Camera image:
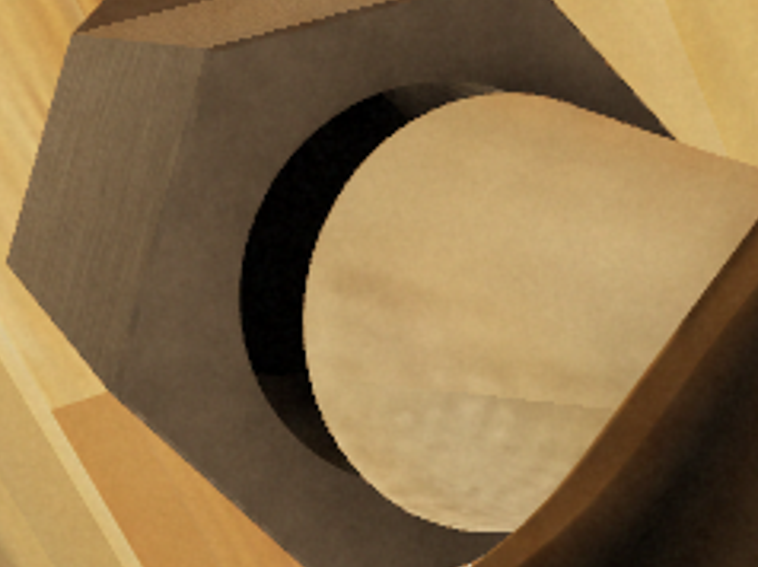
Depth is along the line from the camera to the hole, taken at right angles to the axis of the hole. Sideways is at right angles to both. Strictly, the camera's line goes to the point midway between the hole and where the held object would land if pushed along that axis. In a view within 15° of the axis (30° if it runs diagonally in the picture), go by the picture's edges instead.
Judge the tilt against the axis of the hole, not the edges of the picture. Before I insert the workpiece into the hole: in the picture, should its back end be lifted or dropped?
Dropped
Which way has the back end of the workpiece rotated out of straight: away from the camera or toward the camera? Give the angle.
Away from the camera, 3°
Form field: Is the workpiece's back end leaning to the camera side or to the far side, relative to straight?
The back end leans 3° to the far side.
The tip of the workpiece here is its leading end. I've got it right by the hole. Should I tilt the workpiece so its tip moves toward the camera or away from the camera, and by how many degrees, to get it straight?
Tip away from the camera, 3°
